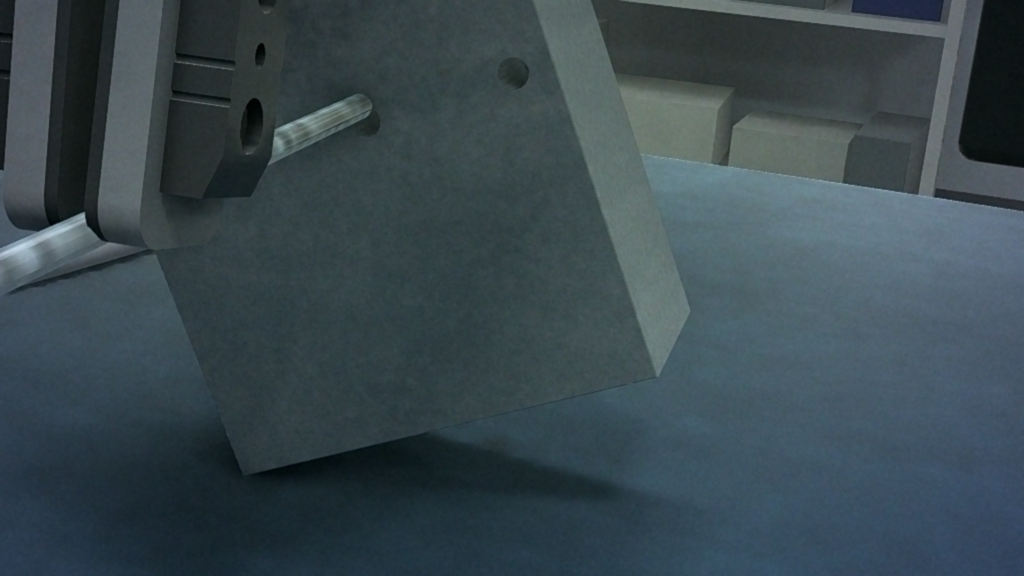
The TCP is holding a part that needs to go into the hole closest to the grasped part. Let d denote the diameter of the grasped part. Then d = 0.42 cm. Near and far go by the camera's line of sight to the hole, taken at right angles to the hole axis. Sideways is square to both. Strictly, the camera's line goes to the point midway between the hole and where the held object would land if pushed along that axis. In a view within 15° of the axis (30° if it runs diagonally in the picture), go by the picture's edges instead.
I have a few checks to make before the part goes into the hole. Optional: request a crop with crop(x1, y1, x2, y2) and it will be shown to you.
crop(290, 40, 430, 180)
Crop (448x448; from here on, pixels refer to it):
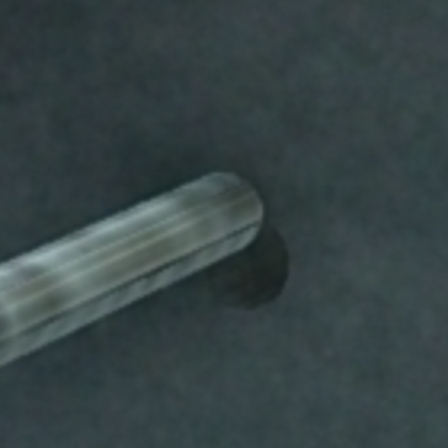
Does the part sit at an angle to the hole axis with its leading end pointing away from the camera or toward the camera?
Away
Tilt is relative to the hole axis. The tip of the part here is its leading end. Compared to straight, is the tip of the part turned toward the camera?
No
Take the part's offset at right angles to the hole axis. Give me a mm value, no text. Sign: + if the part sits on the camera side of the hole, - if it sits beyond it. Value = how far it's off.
1.9
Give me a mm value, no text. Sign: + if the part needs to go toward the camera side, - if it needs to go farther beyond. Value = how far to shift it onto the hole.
-1.9
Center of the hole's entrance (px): (242, 261)
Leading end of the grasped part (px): (231, 208)
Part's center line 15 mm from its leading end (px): (135, 252)
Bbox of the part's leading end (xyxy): [194, 169, 268, 247]
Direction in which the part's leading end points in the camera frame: [0.23, -0.27, 0.93]
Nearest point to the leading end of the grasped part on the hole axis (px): (224, 269)
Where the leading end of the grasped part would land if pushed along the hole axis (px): (249, 200)
